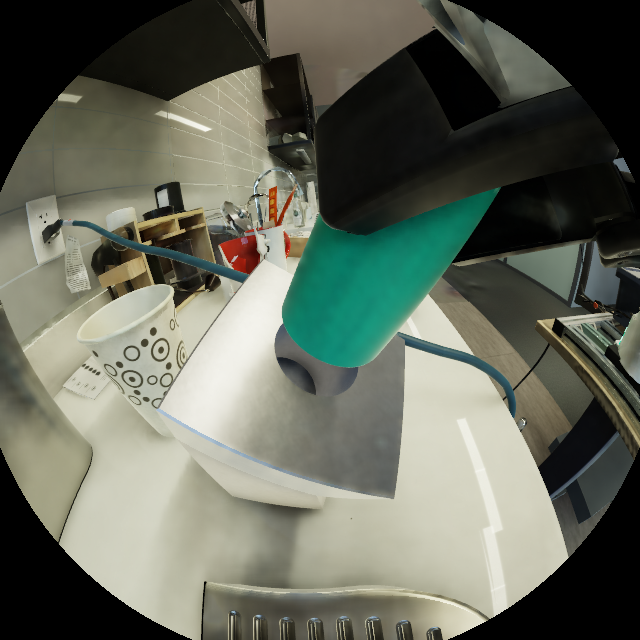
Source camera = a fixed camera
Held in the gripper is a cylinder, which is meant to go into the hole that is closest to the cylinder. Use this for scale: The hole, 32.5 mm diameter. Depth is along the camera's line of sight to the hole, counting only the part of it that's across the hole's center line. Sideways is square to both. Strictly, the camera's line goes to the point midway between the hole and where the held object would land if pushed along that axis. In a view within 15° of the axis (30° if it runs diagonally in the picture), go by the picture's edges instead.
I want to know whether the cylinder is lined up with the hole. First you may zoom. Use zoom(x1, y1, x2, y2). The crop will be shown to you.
zoom(110, 190, 430, 510)
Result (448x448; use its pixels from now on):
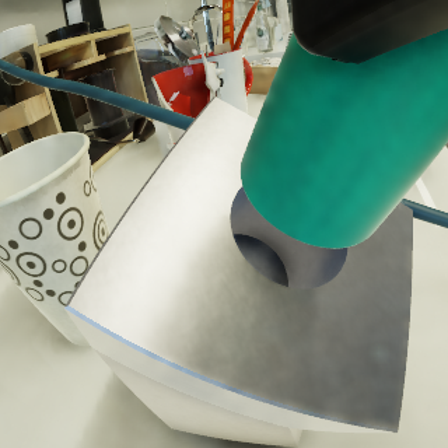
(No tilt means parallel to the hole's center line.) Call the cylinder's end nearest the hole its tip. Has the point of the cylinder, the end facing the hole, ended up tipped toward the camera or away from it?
Toward the camera
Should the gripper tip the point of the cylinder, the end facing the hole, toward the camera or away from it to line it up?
Away from it
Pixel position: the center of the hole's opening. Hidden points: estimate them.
(293, 226)
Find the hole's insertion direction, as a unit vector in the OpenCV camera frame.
[-0.44, 0.56, 0.70]
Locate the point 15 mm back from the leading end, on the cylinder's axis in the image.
(346, 126)
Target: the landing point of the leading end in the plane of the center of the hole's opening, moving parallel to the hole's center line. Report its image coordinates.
(274, 230)
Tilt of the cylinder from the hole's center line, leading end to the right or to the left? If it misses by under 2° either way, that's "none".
right
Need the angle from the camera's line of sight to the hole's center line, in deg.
40.0
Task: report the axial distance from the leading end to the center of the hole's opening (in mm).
18.9
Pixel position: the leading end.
(312, 186)
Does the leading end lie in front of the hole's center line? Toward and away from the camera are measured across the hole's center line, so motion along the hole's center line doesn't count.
yes
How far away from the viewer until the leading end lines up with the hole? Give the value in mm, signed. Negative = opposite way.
4.9
